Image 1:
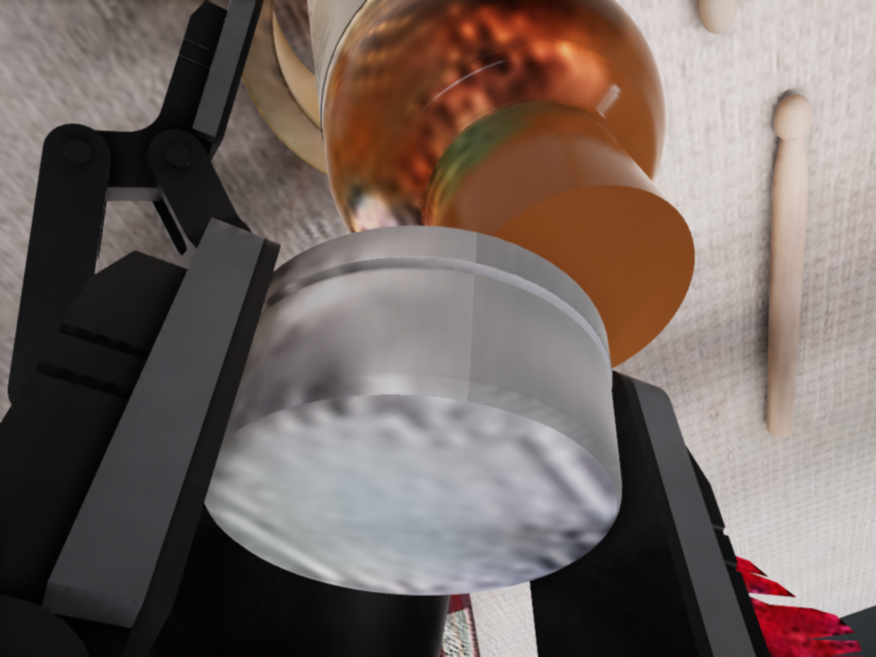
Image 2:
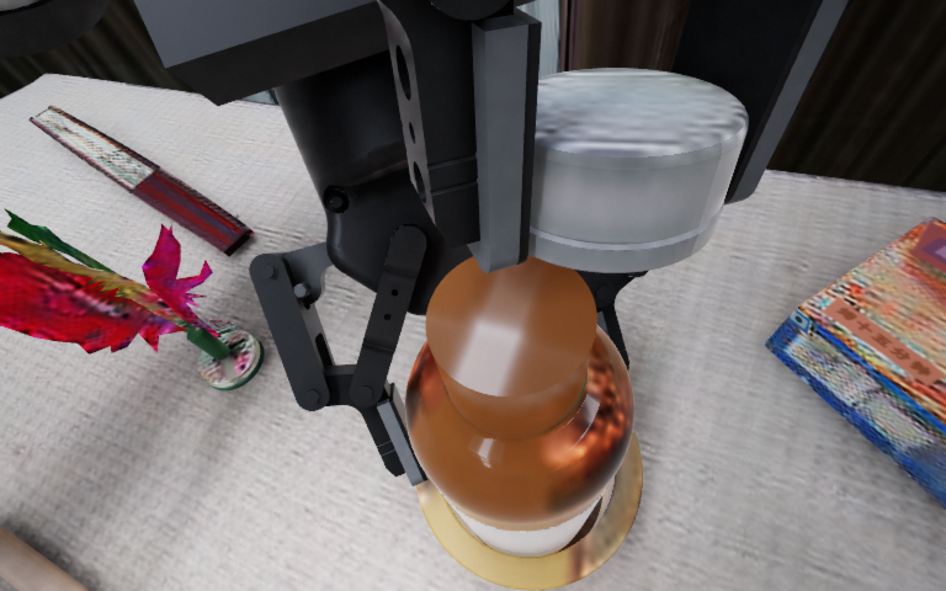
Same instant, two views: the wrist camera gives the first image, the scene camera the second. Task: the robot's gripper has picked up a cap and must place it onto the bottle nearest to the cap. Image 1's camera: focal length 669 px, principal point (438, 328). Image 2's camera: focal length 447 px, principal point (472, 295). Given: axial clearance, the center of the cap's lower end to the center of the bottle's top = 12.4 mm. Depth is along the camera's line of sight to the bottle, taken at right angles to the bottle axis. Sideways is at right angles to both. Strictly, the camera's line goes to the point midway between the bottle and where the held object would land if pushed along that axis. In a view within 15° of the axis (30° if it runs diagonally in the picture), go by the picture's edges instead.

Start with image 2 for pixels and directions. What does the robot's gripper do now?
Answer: Swing the cap's tail end 2 degrees left and 15 degrees closer to the camera, pivoting on its leading end. Shift the cap 16.6 mm left and 17.1 mm closer to the camera. Then push it straight on.
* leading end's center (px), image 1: (424, 365)
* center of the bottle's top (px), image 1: (576, 297)
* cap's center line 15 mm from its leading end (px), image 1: (417, 483)
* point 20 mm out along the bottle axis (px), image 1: (640, 403)
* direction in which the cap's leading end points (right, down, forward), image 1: [0.03, -0.74, 0.67]
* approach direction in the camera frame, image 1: [-0.21, -0.64, 0.74]
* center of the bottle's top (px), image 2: (508, 314)
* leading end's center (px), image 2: (598, 206)
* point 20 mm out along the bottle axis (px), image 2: (500, 252)
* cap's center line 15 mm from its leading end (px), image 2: (609, 127)
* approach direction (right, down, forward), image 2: [0.14, 0.54, 0.83]
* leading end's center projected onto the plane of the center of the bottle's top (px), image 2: (592, 247)
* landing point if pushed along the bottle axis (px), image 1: (405, 299)
